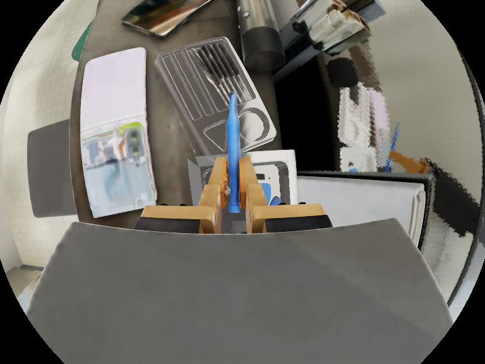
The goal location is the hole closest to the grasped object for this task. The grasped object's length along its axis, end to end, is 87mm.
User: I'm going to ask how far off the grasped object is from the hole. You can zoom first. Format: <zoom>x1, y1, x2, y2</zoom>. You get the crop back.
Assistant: <zoom>180, 150, 280, 250</zoom>
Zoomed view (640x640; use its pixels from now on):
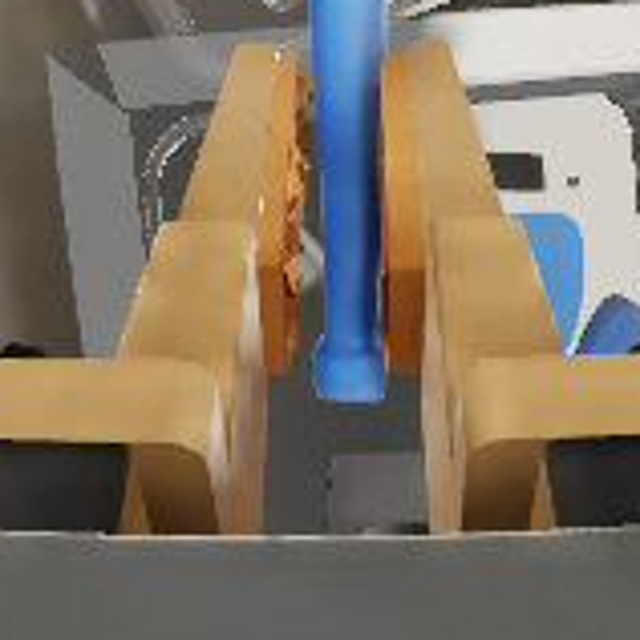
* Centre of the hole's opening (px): (398, 534)
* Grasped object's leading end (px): (350, 401)
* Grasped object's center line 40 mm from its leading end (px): (343, 93)
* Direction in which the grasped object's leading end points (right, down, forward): [0.00, 0.88, 0.47]
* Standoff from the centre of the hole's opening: 20.4 mm
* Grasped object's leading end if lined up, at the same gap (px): (393, 398)
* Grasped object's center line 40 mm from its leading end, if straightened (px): (334, 75)

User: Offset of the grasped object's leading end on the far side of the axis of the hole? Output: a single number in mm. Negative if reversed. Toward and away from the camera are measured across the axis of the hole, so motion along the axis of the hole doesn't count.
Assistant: -0.3

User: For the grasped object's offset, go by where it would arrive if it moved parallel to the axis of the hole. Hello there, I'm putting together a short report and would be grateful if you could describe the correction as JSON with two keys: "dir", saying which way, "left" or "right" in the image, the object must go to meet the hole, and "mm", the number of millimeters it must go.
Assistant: {"dir": "right", "mm": 5.1}

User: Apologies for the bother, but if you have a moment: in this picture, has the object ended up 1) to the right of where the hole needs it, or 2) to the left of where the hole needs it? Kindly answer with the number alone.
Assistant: 2

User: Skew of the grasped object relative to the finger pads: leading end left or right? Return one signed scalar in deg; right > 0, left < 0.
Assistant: 0

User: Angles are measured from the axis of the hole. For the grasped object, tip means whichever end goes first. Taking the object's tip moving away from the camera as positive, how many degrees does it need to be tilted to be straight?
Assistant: -9°
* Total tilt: 9°
